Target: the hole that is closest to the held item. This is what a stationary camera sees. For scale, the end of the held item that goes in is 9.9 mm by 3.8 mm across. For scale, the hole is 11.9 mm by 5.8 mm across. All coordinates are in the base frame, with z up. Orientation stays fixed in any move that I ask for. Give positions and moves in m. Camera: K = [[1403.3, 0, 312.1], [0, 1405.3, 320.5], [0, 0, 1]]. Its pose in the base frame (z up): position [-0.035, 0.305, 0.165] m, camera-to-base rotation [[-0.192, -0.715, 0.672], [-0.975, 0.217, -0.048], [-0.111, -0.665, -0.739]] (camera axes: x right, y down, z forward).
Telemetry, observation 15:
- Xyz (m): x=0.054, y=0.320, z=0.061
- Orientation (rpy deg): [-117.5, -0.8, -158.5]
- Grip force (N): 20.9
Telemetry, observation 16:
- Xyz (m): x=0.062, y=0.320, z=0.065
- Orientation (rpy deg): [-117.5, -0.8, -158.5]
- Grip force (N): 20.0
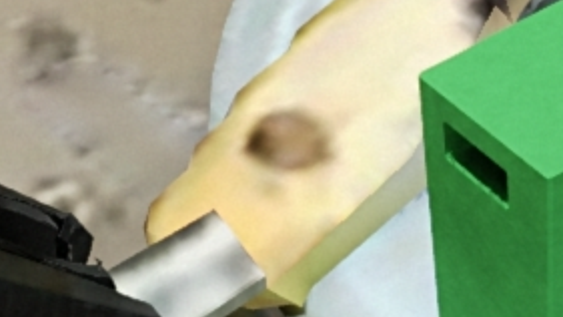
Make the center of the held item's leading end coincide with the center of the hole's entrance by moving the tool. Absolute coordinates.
x=0.074, y=0.292, z=0.059

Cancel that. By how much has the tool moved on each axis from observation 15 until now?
x=0.008, y=0.000, z=0.004

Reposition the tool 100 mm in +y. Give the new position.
x=0.062, y=0.420, z=0.065
